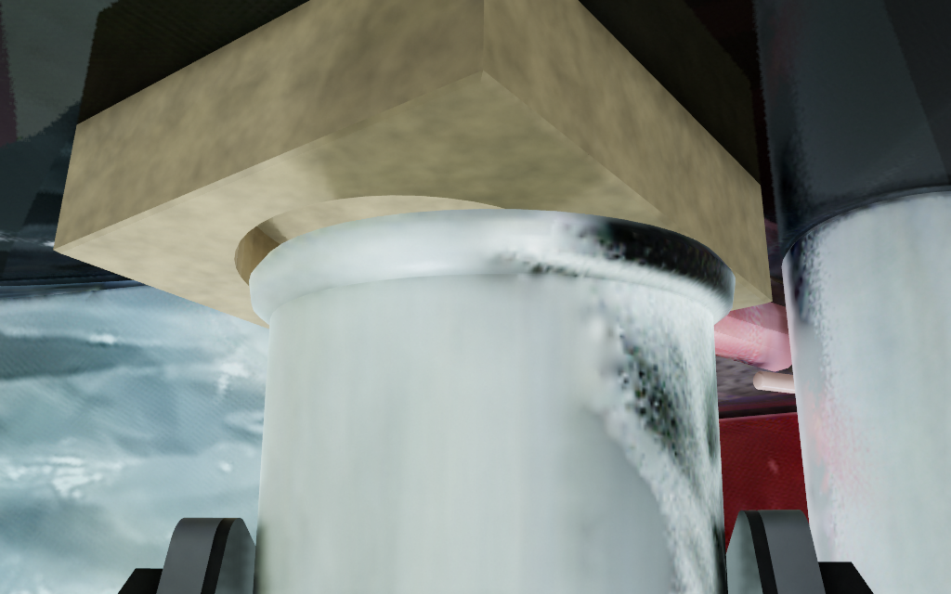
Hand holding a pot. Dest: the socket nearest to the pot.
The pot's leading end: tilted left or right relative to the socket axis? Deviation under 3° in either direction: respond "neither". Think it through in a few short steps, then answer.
Leading end at (490, 280)
30 mm back along its center line: (490, 502)
If it were straight, that would be at (488, 499)
The difference has a component of 3.2 px right
At about 7.75 px/mm, that's 3.2 / 7.75 = 0.4 mm
Its tail end leans asin(0.4 / 30) = 1° that way, so its leading end points left
Final answer: neither
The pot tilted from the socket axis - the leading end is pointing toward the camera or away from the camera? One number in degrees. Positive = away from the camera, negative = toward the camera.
-8
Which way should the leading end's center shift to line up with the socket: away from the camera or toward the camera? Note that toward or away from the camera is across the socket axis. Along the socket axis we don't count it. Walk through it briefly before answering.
Leading end at (490, 280), socket at (414, 275)
Gap along the axis ≈ 18.6 mm
Pushed straight in, it lands at (492, 162)
Its miss has a component of 113.9 px toward the camera
Scale that way ≈ 2.59 px/mm
Offset = 113.9 / 2.59 = 44.0 mm
Final answer: Away
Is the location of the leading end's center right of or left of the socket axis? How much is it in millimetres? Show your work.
Leading end at (490, 280), socket at (414, 275)
Gap along the axis ≈ 18.6 mm
Pushed straight in, it lands at (492, 162)
Its miss has a component of 73.5 px right
Scale that way ≈ 6.03 px/mm
Offset = 73.5 / 6.03 = 12.2 mm
Final answer: Right, 12.2 mm
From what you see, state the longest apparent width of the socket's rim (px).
355 px
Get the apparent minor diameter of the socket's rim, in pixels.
137 px
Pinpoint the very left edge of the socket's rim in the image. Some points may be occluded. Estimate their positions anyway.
(236, 270)
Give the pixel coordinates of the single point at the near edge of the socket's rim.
(409, 194)
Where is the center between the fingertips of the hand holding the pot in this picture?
(488, 560)
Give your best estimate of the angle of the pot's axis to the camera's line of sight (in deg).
76°
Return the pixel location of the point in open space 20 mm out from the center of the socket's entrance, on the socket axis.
(409, 378)
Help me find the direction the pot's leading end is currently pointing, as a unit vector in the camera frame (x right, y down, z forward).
[0.01, -0.97, 0.23]
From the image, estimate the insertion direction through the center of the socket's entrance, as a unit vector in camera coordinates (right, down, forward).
[0.02, -0.93, 0.36]
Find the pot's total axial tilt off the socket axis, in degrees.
8°
